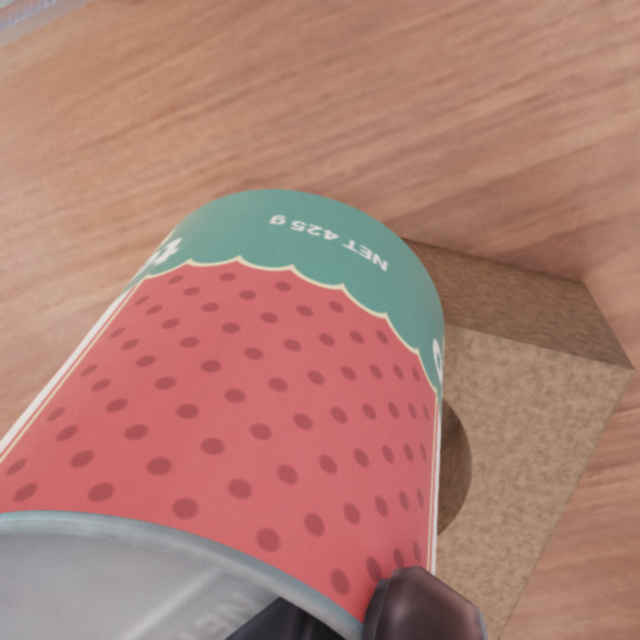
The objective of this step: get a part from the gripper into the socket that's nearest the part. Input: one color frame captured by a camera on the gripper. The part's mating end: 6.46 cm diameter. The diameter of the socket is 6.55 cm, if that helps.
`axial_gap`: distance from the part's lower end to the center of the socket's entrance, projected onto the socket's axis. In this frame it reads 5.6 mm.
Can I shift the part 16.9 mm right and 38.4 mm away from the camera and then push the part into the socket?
Not yet. Swing the part's rear end 2 degrees right and 7 degrees towards the camera, pivoting on its leading end. Then make that move, and slide it straight in.
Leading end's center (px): (292, 327)
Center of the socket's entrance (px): (336, 466)
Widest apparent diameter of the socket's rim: 267 px
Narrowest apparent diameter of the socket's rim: 210 px
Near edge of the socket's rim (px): (364, 354)
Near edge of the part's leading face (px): (315, 190)
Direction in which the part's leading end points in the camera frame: [0.17, -0.54, 0.82]
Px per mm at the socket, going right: 4.1
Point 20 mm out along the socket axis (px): (328, 524)
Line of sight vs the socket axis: 39 degrees
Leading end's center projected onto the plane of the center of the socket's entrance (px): (295, 316)
